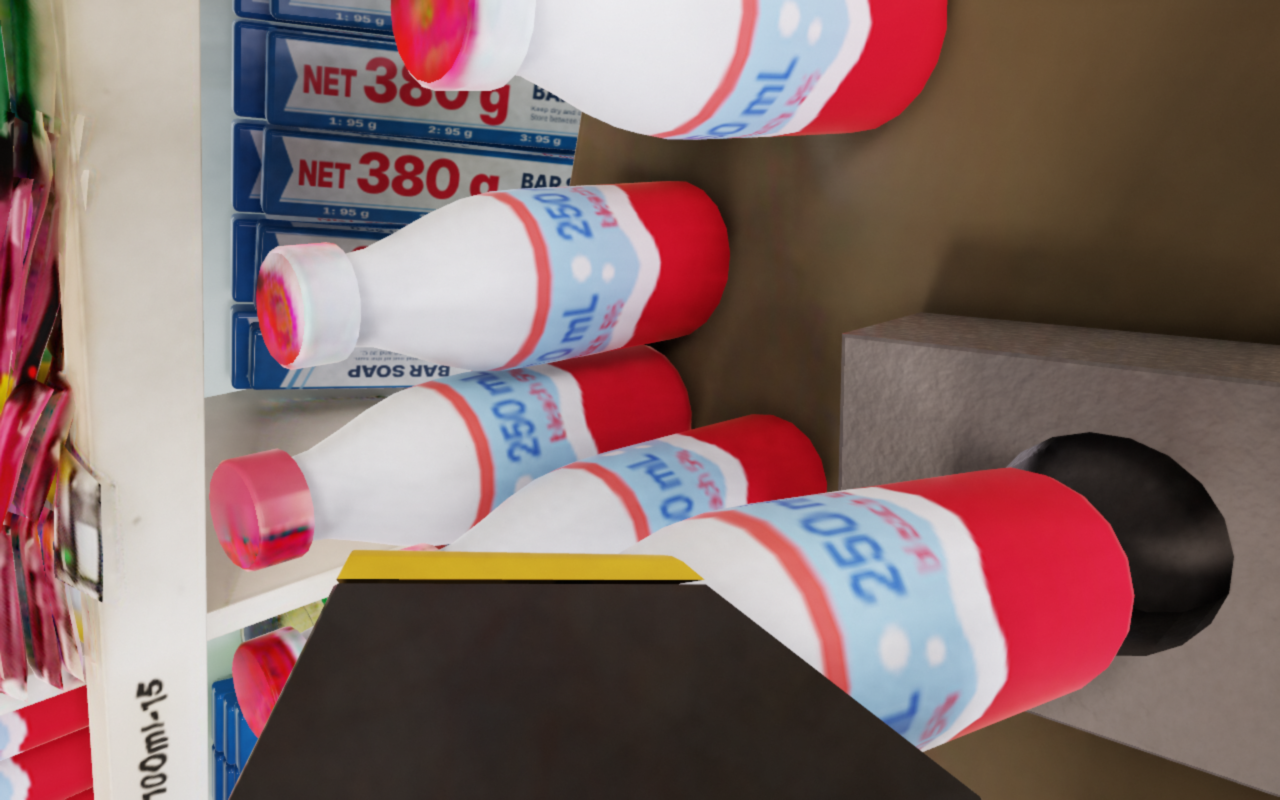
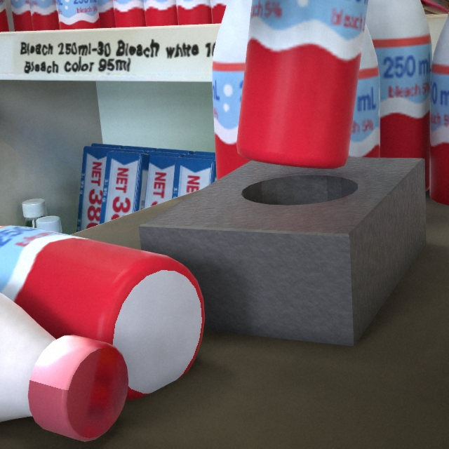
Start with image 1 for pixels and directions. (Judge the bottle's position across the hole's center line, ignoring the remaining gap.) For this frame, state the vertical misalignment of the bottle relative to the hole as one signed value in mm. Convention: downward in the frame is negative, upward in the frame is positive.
-7 mm
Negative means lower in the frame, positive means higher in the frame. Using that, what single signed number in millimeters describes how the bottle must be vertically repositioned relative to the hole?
+7 mm
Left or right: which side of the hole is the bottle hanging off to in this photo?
left
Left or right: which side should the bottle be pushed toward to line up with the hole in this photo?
right
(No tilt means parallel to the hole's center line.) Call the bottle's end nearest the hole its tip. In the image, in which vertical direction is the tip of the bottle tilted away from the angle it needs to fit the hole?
Down
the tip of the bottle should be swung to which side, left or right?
left
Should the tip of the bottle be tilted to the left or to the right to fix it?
The tip should be tilted to the left.
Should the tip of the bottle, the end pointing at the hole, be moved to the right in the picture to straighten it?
No
